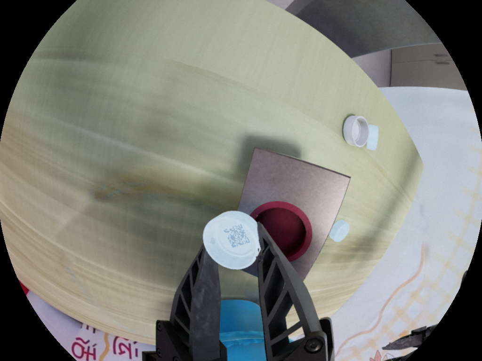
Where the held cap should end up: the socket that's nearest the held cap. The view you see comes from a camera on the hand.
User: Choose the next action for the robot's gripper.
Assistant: Move the held cap 22.1 mm to the right and 2.1 mm toward the bottom of the picture. Then guide it straight in.

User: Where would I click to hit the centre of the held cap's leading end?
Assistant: [237, 235]

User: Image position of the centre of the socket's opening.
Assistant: [277, 234]

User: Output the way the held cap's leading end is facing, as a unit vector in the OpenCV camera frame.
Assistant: [0.35, -0.11, 0.93]

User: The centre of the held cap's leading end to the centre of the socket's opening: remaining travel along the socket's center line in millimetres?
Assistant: 13.6 mm

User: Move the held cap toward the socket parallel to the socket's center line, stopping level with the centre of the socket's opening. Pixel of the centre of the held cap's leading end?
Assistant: [244, 227]
